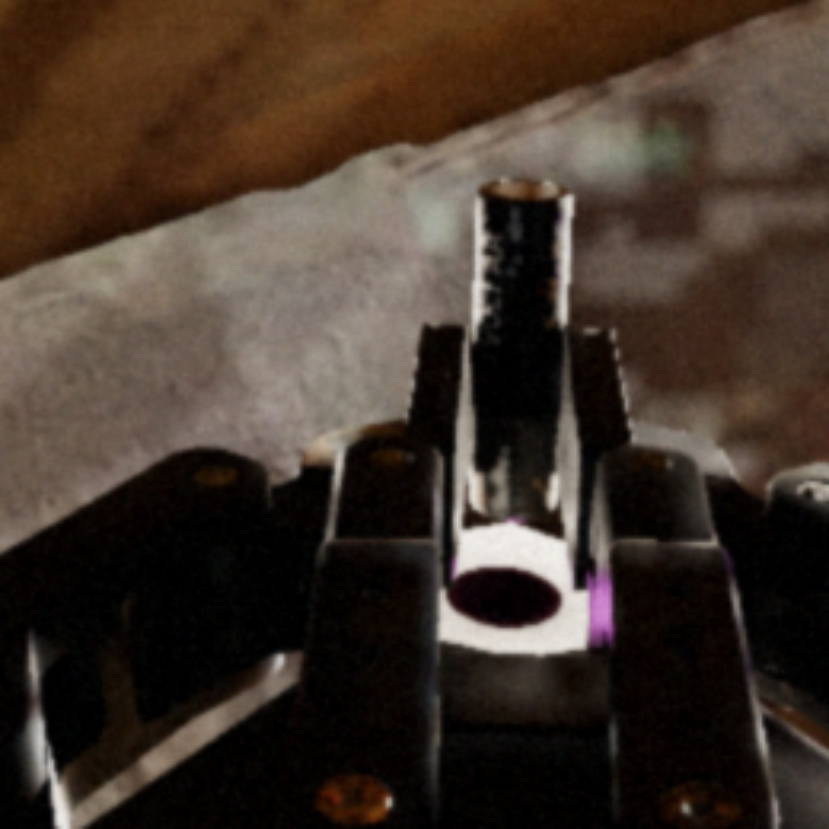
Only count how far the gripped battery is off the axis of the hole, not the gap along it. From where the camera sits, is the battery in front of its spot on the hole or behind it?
in front
